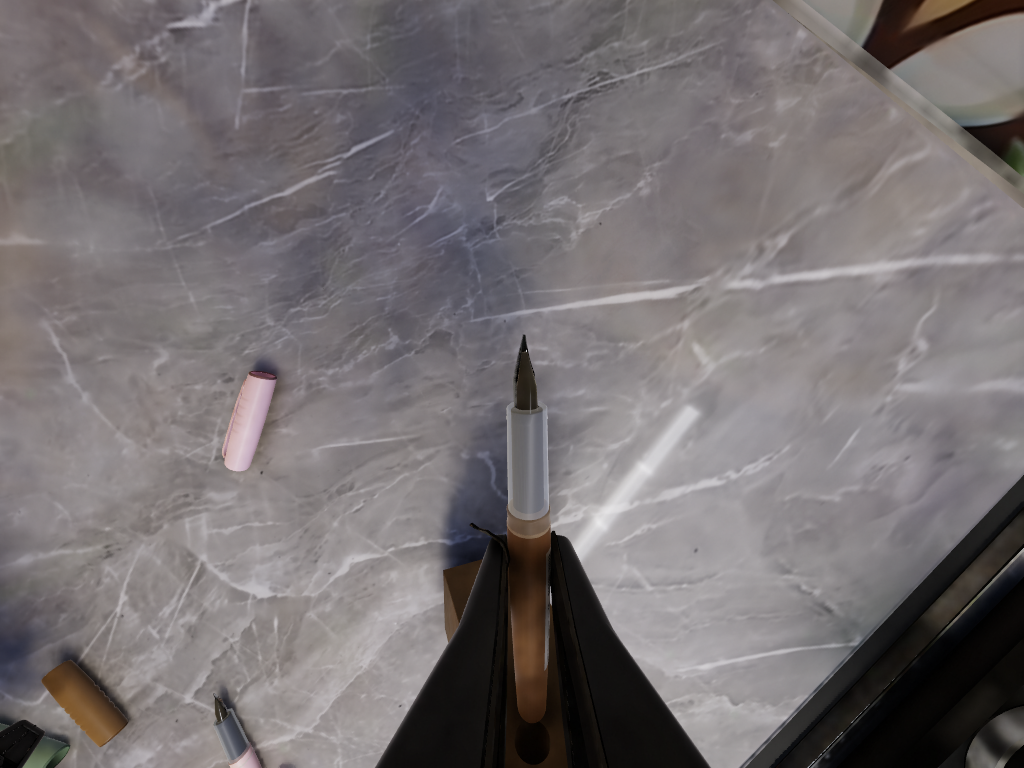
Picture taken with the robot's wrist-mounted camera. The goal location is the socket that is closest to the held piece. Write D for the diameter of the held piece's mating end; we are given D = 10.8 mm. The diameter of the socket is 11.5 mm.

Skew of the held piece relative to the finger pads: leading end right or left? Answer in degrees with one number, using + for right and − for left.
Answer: 0.2
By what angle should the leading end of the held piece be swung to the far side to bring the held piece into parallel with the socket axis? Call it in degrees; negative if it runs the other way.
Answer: -10.8
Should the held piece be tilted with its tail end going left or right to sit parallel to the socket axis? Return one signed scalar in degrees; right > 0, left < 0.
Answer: 0.6
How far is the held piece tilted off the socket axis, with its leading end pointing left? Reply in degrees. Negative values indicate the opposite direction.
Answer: -0.6
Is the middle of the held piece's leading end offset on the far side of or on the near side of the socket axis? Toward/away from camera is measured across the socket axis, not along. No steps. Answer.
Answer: far side
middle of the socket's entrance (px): [532, 740]
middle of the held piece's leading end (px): [531, 707]
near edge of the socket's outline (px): [532, 764]
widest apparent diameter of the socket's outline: 45 px
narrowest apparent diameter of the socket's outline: 36 px
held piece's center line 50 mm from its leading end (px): [530, 595]
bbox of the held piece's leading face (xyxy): [518, 690, 545, 726]
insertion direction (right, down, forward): [0.00, 1.00, 0.10]
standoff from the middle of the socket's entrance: 2.6 mm
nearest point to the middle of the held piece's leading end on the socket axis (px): [532, 733]
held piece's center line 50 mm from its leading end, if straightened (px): [532, 570]
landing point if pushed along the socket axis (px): [531, 714]
